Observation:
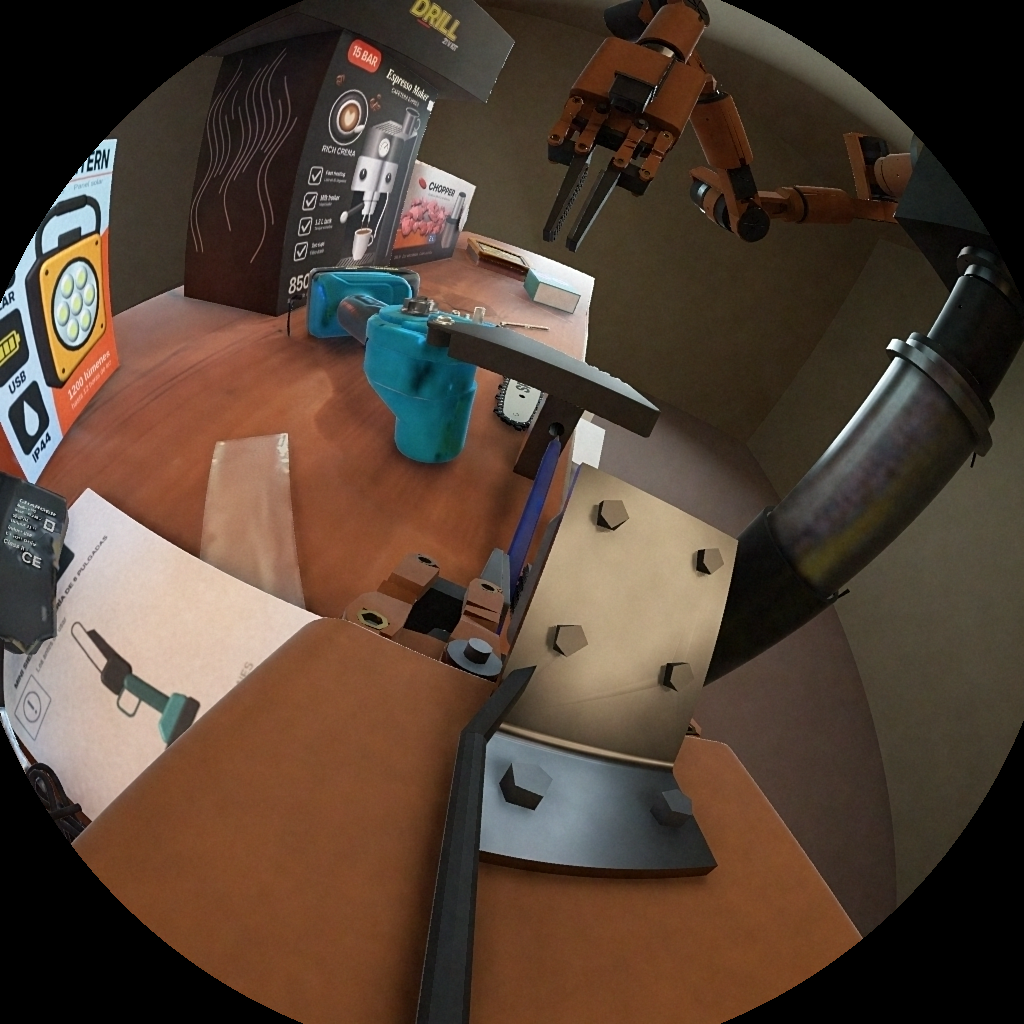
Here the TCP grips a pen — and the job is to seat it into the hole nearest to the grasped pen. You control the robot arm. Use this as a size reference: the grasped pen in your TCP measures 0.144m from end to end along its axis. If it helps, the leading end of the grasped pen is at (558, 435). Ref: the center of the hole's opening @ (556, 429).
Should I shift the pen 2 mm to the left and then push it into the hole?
No. Swing the pen's tail end 3.6° to the right and 11.9° toward the viewer, pivoting on its leading end. Then make that move, and guide it straight in.

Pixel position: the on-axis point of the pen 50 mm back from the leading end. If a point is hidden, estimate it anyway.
(540, 495)

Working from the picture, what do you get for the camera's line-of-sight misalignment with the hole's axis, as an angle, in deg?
29.3°

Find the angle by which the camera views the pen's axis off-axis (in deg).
42.2°

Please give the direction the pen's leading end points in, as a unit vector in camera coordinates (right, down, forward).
[0.27, -0.78, 0.57]

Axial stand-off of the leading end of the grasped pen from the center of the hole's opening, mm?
8 mm

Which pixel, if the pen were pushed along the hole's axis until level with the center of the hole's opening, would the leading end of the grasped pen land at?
(559, 430)

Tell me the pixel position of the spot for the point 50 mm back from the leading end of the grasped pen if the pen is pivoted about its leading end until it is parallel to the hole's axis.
(548, 482)

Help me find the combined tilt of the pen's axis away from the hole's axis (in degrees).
12.4°
